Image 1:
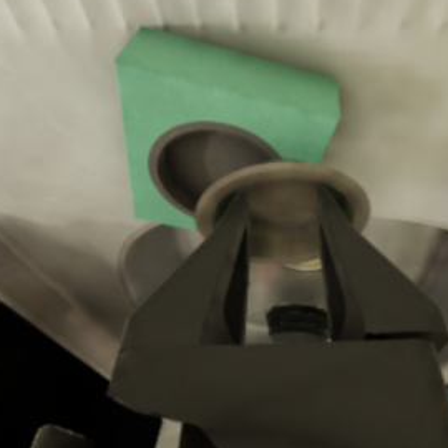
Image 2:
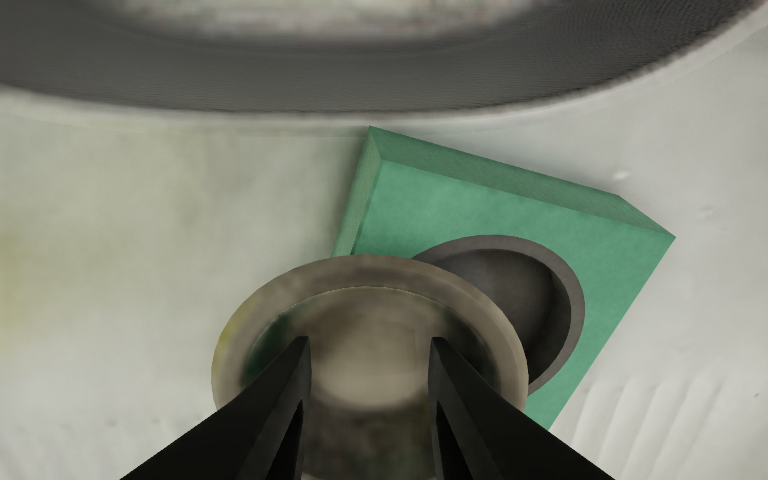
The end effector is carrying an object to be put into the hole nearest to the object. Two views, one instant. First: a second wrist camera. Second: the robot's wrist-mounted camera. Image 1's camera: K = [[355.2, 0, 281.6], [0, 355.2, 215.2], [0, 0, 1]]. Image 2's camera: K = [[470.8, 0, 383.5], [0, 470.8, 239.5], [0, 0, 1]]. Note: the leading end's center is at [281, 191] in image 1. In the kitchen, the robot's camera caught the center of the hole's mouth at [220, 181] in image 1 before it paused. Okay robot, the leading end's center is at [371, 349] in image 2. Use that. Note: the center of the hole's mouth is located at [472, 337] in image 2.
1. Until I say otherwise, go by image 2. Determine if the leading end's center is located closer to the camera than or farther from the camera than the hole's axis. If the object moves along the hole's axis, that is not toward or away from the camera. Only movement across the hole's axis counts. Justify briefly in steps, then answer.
Image 2: leading end at [371, 349], hole at [472, 337]
Image 1: leading end at [281, 191], hole at [220, 181]
Let g be the gap along the axis, d the offset away from image 2's camera, and s the offset to the right in image 2
s ≈ -26.0 mm
In image 2 it looks -6.3 mm out along the axis: 0.69 g + 0.71 d + 0.1 s = -6.3
In image 1 it looks -3.2 mm out along the axis: 0.72 g - 0.56 d + 0.41 s = -3.2
Solving: g = 3.6 mm, d = -8.7 mm
=> closer
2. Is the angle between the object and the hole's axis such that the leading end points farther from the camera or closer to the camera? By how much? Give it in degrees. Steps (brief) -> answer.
Leading end at [371, 349]
10 mm back along its center line: [370, 375]
If it were straight, that would be at [375, 377]
The difference has a component of 3.5 px closer to the camera
At about 3.14 px/mm, that's 3.5 / 3.14 = 1.1 mm
Its back end leans asin(1.1 / 10) = 6° that way, so its leading end points farther from the camera
=> 6 degrees farther
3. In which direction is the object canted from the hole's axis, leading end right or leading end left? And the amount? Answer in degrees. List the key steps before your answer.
Leading end at [371, 349]
10 mm back along its center line: [370, 375]
If it were straight, that would be at [375, 377]
The difference has a component of 3.9 px left
At about 4.25 px/mm, that's 3.9 / 4.25 = 0.9 mm
Its back end leans asin(0.9 / 10) = 5° that way, so its leading end points right
=> 5 degrees right
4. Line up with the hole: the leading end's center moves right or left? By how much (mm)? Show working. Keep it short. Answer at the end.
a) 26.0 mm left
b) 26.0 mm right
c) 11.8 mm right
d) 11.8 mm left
Leading end at [371, 349], hole at [472, 337]
Gap along the axis ≈ 3.6 mm
Pushed straight in, it lands at [370, 339]
Its miss has a component of 98.4 px left
Scale that way ≈ 3.79 px/mm
Offset = 98.4 / 3.79 = 26.0 mm
=> b
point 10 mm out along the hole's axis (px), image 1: [215, 198]
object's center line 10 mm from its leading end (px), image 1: [282, 209]
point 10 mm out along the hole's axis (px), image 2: [483, 363]
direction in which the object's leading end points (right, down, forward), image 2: [0.00, -0.41, 0.91]
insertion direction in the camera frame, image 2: [-0.12, -0.48, 0.87]
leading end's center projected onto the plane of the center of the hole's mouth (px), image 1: [282, 185]
